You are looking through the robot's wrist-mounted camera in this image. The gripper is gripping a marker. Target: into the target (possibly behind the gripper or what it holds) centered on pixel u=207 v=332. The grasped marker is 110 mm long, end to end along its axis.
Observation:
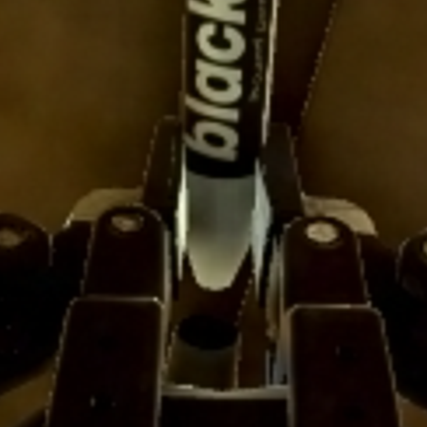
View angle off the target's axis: 58.1 degrees
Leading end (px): (214, 279)
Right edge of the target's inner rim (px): (238, 337)

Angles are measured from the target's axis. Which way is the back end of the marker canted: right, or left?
It's canted left.

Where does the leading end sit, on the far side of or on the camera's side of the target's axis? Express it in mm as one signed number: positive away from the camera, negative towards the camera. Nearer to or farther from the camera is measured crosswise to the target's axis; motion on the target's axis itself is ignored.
0

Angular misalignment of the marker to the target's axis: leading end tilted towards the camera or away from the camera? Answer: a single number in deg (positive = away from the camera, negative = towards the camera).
5.5

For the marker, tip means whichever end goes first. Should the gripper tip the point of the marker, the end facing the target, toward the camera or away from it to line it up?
Toward the camera
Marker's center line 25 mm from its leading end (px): (220, 177)
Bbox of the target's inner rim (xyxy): [175, 316, 238, 350]
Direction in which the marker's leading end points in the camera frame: [-0.04, 0.96, 0.26]
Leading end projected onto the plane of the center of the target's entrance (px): (206, 333)
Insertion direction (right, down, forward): [-0.12, 0.98, 0.18]
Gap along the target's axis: 14 mm
